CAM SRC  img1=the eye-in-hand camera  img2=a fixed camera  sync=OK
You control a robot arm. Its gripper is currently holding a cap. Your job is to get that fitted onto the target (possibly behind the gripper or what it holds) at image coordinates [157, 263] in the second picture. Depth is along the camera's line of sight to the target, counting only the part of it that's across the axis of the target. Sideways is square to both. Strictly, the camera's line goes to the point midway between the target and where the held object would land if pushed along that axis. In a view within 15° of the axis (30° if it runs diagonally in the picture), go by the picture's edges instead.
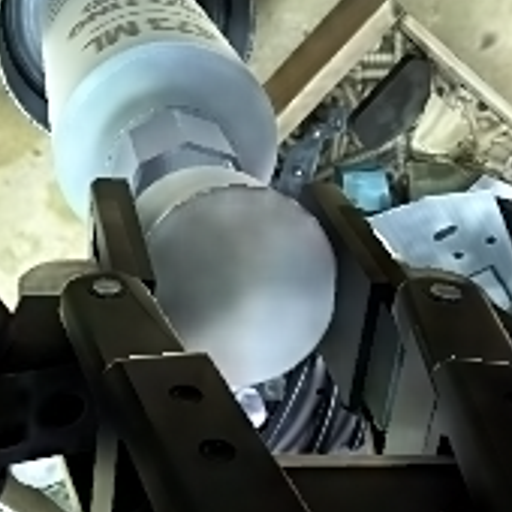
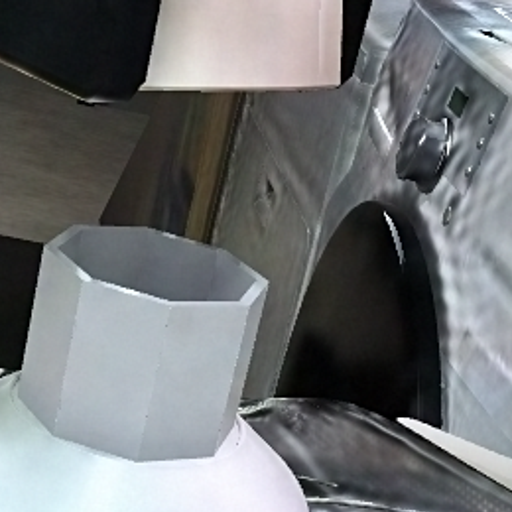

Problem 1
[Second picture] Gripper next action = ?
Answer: Swing the cap's rear end 11.5° right and 10.0° to the near side, pivoting on its leading end. Then guide it straight on.
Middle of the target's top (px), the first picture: (187, 204)
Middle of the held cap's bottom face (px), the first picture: (204, 254)
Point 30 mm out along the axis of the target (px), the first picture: (216, 275)
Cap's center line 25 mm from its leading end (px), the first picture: (235, 287)
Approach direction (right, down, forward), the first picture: [-0.02, -0.40, 0.92]
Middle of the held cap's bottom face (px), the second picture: (194, 85)
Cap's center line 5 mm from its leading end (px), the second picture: (194, 39)
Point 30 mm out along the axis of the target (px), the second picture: (211, 8)
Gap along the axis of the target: 21.4 mm
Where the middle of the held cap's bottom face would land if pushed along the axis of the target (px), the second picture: (156, 264)
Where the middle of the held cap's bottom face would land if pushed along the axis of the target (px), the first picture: (185, 205)
